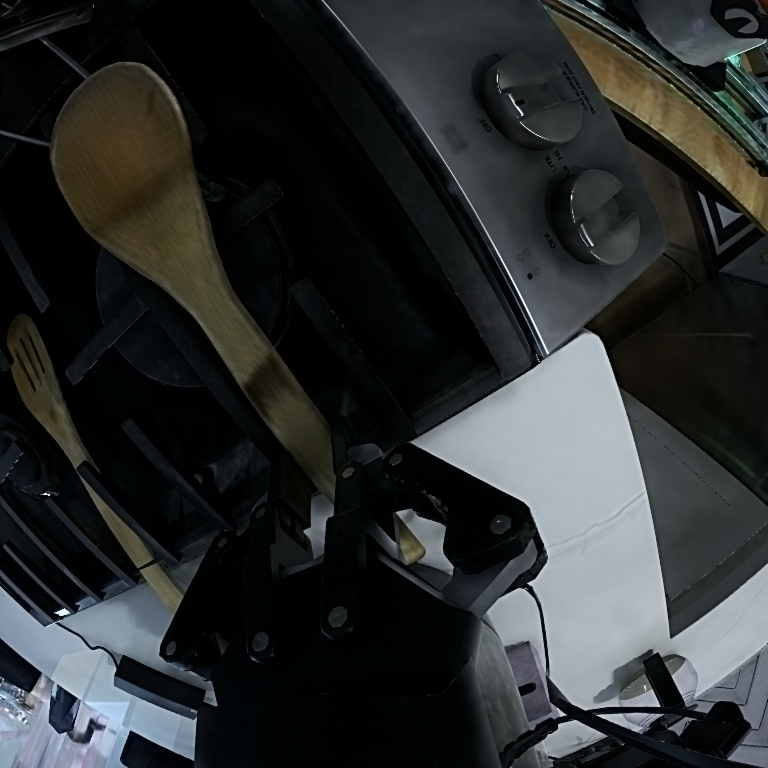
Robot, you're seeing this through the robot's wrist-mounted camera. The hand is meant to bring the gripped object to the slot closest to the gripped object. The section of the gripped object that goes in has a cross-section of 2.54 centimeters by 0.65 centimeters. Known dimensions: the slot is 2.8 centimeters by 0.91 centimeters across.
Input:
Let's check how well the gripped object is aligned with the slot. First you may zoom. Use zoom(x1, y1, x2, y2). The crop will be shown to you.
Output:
zoom(380, 490, 590, 700)
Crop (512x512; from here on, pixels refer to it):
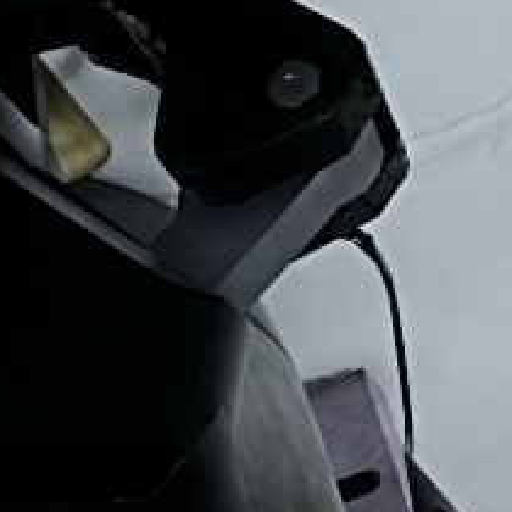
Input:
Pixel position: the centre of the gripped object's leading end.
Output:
(69, 171)
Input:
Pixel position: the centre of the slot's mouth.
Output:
(340, 492)
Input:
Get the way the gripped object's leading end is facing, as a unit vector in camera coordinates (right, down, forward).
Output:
[0.47, 0.78, 0.42]
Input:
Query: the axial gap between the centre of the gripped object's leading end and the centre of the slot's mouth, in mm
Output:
210.3 mm
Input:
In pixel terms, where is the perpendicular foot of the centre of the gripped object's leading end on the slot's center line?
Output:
(64, 245)
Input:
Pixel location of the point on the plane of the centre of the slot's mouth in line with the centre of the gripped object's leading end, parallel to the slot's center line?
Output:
(334, 442)
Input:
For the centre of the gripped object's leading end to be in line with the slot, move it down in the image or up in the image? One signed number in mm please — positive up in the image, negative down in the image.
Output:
-22.4
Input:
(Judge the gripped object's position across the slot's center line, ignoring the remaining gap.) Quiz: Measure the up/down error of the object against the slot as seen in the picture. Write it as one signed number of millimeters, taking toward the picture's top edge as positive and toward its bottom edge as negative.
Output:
+22.4 mm
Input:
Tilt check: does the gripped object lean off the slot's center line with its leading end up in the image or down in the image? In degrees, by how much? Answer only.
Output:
Up, 4 deg
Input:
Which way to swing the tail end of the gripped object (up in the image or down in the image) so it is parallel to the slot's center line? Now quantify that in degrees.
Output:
Up, 4 deg
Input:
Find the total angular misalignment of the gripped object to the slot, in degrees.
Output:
6 deg
